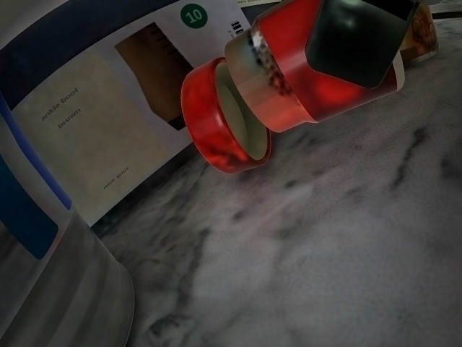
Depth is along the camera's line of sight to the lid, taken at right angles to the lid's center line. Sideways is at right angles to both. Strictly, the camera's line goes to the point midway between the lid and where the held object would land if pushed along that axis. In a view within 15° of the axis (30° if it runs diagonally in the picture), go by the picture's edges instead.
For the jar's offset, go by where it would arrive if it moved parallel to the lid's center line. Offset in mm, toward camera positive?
-6.2 mm
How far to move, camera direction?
6.2 mm toward the camera.
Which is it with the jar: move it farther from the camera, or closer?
Move it closer to the camera, 6.2 mm.
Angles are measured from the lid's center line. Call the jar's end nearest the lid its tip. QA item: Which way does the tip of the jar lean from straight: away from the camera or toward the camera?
The tip leans 4° away from the camera.
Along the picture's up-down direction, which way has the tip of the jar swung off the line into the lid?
Downward
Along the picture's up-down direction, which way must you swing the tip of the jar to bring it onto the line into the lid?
Upward
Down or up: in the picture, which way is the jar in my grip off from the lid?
up
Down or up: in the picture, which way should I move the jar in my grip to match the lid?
down
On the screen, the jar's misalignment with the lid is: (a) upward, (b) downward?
(a) upward
